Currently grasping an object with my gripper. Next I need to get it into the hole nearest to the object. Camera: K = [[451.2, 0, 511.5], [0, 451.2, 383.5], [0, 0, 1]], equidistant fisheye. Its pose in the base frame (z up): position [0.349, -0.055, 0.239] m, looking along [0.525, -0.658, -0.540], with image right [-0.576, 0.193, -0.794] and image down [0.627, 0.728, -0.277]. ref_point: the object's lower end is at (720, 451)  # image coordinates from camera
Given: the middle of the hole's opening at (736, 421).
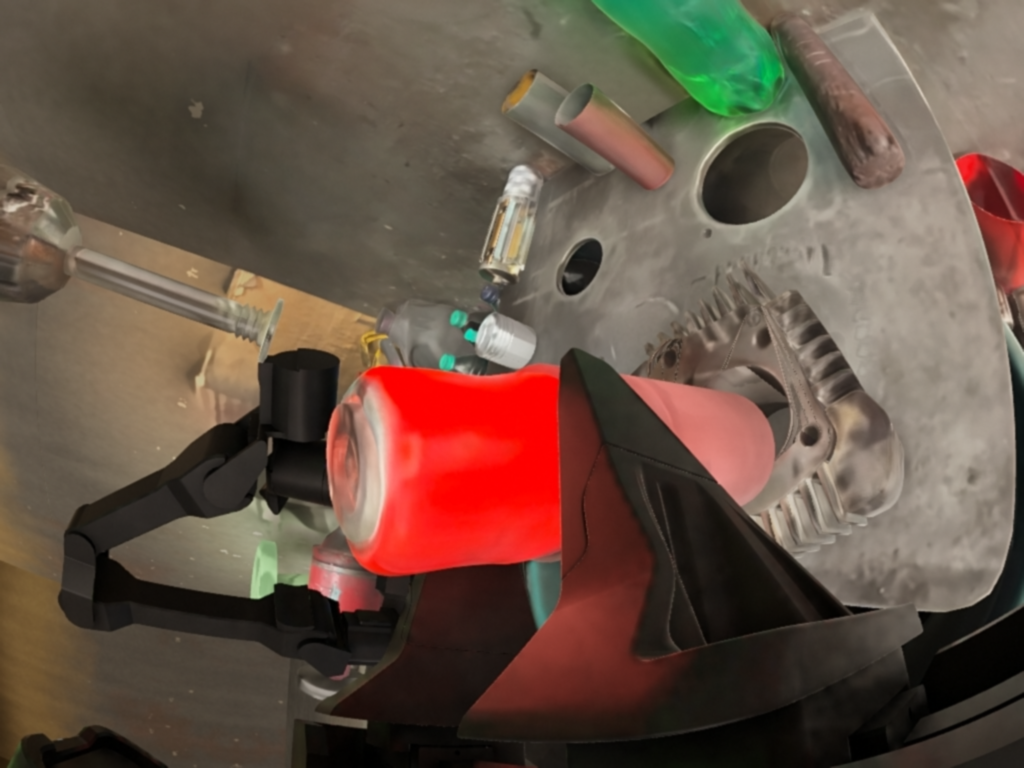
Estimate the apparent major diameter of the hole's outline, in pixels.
116 px

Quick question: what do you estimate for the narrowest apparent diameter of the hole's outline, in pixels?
98 px

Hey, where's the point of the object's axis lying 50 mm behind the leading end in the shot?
(648, 457)

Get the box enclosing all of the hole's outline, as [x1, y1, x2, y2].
[688, 365, 789, 480]

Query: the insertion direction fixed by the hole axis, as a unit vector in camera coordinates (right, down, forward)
[0.79, 0.28, 0.54]

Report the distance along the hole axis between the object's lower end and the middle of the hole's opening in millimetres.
8 mm

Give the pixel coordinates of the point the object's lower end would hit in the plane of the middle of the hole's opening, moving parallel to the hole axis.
(729, 454)

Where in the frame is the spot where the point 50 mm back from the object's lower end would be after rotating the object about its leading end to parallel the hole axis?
(646, 424)

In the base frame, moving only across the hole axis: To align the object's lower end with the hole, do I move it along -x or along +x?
-x

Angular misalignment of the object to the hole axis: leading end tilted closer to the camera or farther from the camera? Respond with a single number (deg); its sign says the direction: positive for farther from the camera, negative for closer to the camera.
6

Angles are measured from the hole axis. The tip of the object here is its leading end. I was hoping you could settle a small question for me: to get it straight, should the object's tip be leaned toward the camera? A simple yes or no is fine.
Yes

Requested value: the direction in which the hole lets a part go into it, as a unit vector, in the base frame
[0.00, 0.00, -1.00]

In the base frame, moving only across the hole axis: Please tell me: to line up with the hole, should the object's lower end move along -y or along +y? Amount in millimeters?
-y, 10 mm

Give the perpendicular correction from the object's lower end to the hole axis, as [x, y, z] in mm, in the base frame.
[-9.2, -10.0, 0.0]
